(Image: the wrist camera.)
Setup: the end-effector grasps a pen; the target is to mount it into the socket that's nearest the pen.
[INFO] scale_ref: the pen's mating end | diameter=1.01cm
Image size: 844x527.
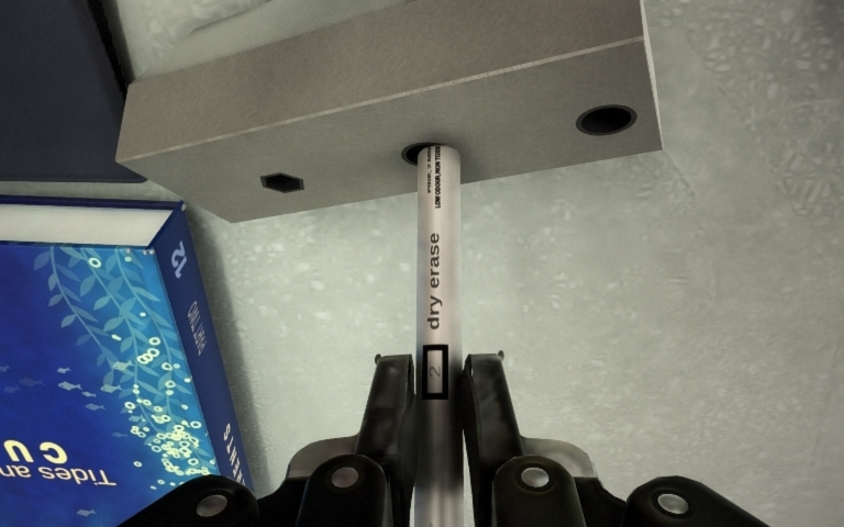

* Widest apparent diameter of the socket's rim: 43 px
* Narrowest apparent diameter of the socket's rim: 21 px
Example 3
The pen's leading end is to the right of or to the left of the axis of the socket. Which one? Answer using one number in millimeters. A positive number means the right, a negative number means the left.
3
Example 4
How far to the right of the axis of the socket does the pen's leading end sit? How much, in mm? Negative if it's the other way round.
3
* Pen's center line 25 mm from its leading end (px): (439, 251)
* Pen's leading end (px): (438, 153)
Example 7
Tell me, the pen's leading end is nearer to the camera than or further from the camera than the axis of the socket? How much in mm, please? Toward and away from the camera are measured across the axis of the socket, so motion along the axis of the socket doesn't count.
5 mm nearer
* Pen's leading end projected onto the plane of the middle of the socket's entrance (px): (439, 146)
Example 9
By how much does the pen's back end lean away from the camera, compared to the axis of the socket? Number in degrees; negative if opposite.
1
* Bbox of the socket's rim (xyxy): [406, 144, 449, 165]
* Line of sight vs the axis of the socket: 62°
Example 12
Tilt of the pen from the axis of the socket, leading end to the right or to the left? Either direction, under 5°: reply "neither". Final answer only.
neither
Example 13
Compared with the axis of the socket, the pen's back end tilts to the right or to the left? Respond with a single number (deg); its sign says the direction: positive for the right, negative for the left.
0
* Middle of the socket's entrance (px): (427, 155)
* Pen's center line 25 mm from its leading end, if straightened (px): (438, 251)
